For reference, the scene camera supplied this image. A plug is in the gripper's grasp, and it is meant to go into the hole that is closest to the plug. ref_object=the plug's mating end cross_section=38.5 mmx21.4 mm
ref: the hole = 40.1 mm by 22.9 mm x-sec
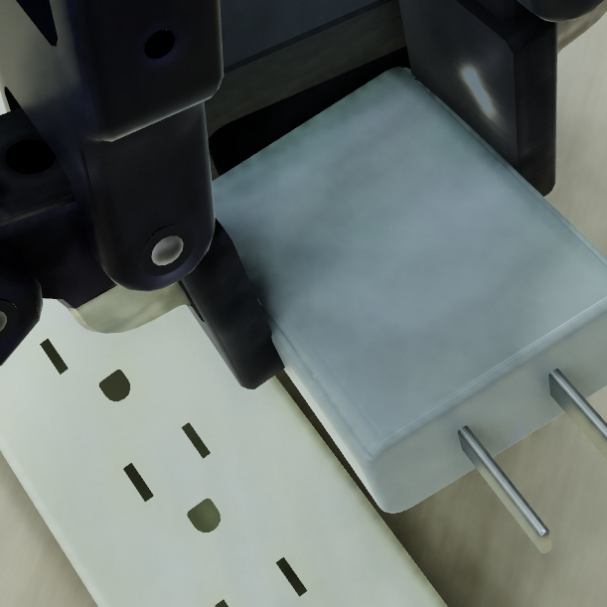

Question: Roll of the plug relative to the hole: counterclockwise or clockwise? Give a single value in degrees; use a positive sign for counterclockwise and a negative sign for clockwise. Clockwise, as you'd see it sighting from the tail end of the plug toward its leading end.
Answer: 1

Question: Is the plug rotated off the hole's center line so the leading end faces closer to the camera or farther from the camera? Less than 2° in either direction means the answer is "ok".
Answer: Farther

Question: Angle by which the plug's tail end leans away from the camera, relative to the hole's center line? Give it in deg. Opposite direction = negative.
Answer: -17

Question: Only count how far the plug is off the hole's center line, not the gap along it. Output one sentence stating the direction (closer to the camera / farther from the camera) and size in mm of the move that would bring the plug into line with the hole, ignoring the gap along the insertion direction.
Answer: Move it 5 mm farther from the camera.

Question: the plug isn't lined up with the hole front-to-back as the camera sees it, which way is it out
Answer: forward, toward the camera

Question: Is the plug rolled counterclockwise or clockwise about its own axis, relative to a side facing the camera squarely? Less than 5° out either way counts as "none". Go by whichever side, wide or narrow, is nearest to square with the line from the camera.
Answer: Clockwise

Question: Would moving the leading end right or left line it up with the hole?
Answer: Right

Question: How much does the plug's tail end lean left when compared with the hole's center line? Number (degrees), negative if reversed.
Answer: -12

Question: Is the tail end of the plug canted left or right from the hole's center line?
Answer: Right

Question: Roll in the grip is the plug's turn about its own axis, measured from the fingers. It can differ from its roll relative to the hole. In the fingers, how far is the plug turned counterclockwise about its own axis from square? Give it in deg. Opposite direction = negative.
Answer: 1

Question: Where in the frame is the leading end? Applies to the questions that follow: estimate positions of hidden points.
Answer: (307, 171)

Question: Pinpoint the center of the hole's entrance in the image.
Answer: (334, 113)

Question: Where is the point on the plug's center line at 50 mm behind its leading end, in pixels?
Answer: (512, 426)

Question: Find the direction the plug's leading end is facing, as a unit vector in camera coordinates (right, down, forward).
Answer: [-0.42, -0.69, 0.59]

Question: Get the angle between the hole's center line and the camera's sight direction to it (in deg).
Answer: 66°

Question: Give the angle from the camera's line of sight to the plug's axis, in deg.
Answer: 52°

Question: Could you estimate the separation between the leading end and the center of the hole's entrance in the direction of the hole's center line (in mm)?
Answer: 9 mm

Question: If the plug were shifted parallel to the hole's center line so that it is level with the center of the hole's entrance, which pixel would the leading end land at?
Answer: (285, 122)
